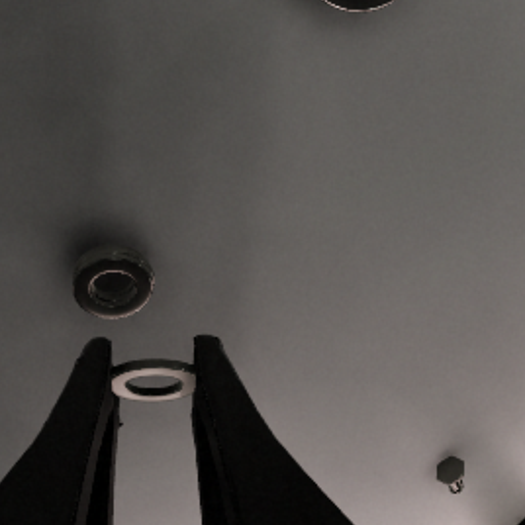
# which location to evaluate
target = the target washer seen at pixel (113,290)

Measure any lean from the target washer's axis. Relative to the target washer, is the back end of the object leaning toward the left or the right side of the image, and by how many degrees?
Toward the left side, 7 degrees
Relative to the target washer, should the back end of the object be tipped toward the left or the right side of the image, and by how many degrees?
Toward the right side, 7 degrees
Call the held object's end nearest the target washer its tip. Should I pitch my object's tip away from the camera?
Yes.
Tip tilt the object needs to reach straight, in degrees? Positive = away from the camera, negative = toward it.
+17°
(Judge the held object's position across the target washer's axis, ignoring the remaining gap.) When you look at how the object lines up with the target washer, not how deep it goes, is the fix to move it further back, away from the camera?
No
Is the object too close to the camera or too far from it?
Too far
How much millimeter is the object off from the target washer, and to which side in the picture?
6.1 mm to the right
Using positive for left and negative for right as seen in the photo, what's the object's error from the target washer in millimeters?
-6.1 mm
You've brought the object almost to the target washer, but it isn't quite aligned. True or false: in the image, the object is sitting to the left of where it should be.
False
